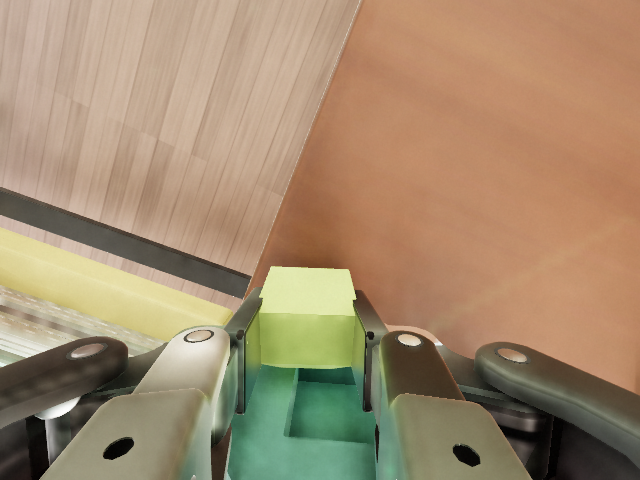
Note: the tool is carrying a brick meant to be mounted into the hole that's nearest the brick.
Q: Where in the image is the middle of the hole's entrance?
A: [345, 389]
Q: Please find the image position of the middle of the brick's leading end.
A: [306, 341]
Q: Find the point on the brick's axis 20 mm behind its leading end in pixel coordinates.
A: [308, 296]
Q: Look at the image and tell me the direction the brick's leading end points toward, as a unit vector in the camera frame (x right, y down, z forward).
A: [-0.05, 0.94, 0.33]
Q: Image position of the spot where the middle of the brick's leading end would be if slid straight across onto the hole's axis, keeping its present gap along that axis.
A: [347, 373]
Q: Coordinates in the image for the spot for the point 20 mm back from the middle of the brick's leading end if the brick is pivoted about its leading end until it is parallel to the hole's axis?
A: [309, 294]
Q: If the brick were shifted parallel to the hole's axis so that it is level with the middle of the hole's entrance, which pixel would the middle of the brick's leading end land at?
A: [306, 356]
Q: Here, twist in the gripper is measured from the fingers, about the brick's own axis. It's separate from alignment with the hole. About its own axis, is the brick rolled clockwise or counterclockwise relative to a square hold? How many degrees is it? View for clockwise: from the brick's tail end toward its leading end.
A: 0°
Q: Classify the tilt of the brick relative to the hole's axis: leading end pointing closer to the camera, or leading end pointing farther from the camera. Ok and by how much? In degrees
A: Farther, 5°
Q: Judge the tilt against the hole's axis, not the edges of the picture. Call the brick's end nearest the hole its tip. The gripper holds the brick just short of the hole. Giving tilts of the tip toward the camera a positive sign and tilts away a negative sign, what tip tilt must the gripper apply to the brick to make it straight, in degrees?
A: +5°
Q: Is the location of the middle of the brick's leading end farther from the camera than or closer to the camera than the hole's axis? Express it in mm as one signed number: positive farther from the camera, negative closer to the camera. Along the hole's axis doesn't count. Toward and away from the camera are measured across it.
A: +14.6
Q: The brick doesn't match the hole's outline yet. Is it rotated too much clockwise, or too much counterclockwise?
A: It's rotated too much counterclockwise.
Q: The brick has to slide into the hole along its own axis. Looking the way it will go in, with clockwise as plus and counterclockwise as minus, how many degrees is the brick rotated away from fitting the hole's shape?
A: -3°
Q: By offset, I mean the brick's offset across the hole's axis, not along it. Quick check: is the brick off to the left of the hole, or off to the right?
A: It's off to the left.
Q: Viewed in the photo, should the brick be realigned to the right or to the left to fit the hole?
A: Right
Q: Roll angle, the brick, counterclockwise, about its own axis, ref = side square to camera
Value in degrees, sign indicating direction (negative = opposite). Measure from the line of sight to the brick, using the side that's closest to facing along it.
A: -1
